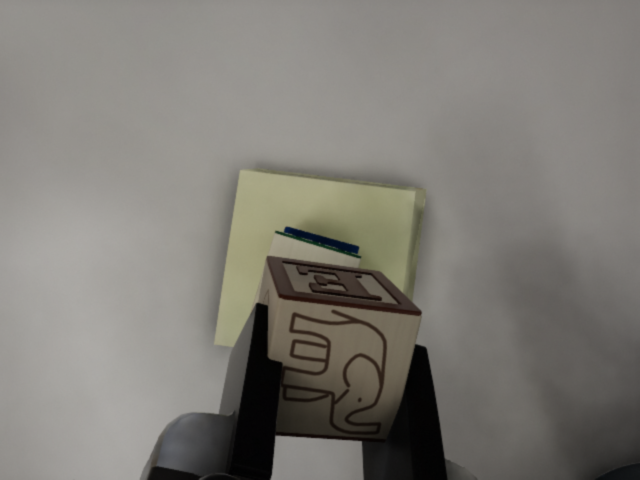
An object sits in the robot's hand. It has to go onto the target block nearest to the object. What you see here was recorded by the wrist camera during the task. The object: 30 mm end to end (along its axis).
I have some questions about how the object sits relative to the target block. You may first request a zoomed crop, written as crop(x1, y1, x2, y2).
crop(160, 190, 440, 470)
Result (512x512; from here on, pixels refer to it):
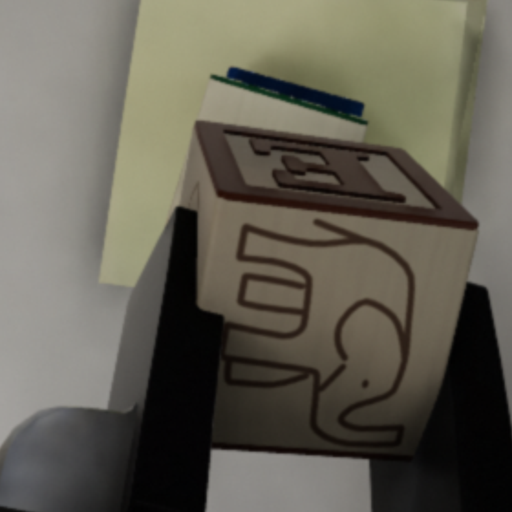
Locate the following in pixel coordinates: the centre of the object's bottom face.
x=281, y=235
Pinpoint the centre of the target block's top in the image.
x=265, y=177
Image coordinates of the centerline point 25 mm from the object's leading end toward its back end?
x=319, y=316
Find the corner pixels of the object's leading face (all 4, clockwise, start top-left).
x=193, y=118, x=404, y=148, x=361, y=342, x=157, y=323
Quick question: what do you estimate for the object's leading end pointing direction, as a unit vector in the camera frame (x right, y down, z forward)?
[-0.18, -0.23, 0.96]
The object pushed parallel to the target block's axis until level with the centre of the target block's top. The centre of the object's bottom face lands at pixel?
x=292, y=206
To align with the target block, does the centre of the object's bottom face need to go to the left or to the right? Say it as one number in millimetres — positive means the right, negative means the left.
-4.8
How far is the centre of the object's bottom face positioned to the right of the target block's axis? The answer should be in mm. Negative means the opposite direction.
+4.8
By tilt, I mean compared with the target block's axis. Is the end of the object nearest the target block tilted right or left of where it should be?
left
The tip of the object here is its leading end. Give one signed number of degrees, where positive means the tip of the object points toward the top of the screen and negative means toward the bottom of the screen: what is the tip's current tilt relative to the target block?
14
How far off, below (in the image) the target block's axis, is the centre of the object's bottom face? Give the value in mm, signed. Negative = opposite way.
+5.1
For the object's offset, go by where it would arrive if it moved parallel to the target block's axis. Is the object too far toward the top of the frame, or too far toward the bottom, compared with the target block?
Too far toward the bottom
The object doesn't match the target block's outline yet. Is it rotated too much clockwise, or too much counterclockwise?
It's rotated too much counterclockwise.
